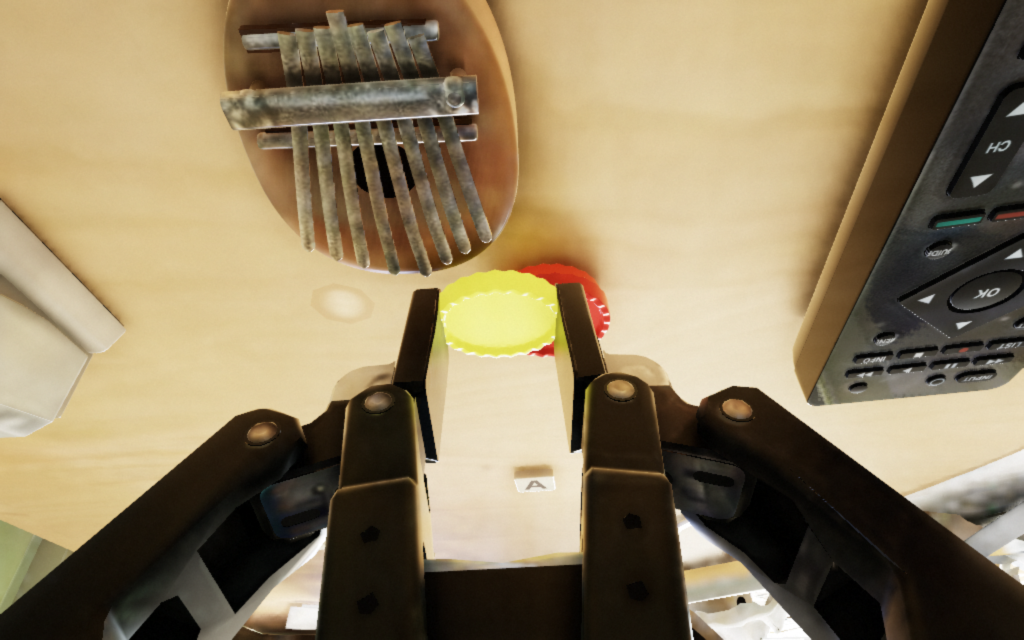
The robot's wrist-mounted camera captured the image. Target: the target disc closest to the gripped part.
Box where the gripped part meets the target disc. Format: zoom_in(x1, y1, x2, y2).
zoom_in(240, 0, 710, 470)
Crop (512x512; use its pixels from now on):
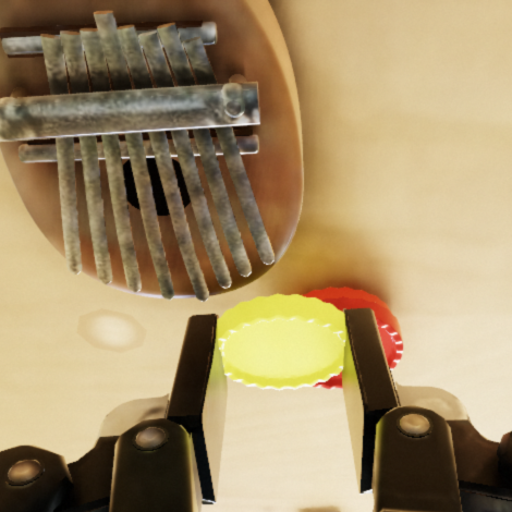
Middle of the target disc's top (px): (340, 355)
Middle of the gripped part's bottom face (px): (282, 334)
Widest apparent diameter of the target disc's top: 126 px
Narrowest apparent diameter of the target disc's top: 75 px
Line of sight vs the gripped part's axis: 57°
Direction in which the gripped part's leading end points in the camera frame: [-0.04, -0.85, 0.52]
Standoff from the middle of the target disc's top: 5.0 mm
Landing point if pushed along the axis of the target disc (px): (282, 317)
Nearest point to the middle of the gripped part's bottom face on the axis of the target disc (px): (341, 371)
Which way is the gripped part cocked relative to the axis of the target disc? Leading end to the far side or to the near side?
Near side
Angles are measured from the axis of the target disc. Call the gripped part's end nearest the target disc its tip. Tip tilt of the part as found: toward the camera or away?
As found, the tip is tilted 6° toward the camera.
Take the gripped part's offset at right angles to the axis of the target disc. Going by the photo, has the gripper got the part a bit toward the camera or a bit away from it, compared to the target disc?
A bit toward the camera, 15.9 mm.
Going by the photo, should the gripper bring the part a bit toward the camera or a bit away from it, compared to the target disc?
A bit away from the camera, 15.9 mm.
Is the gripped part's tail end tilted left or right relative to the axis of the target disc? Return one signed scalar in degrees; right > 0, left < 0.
+1
